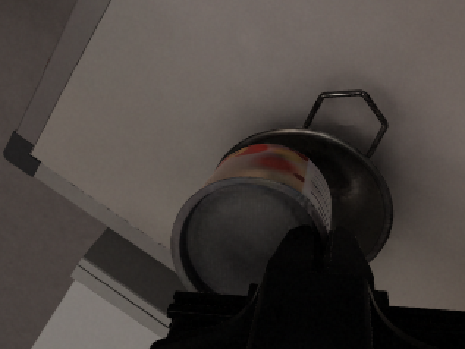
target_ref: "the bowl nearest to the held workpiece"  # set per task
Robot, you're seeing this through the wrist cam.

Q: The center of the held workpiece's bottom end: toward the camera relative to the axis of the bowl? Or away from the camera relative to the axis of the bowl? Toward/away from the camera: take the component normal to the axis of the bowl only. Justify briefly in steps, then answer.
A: Leading end at (268, 202), bowl at (297, 212)
Gap along the axis ≈ 10.0 mm
Pushed straight in, it lands at (272, 192)
Its miss has a component of 12.1 px toward the camera
Scale that way ≈ 1.55 px/mm
Offset = 12.1 / 1.55 = 7.8 mm
=> Toward
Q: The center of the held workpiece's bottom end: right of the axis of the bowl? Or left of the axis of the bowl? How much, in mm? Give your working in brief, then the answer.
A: Leading end at (268, 202), bowl at (297, 212)
Gap along the axis ≈ 10.0 mm
Pushed straight in, it lands at (272, 192)
Its miss has a component of 29.8 px left
Scale that way ≈ 1.88 px/mm
Offset = 29.8 / 1.88 = 15.9 mm
=> Left, 15.9 mm
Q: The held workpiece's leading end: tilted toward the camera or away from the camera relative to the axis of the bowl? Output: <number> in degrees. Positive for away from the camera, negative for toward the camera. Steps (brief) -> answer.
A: If it were straight, the held workpiece would be seen about 36° from end-on
It's seen about 23° from end-on
Its rear end leans 36 - 23 = 13° toward the camera, so its leading end points away from the camera
=> 13
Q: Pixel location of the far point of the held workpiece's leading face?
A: (253, 255)
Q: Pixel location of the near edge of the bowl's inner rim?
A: (320, 139)
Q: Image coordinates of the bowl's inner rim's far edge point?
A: (278, 273)
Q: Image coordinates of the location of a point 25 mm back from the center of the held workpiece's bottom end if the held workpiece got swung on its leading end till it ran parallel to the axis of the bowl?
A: (258, 232)
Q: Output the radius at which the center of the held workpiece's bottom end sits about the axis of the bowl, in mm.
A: 17.6 mm
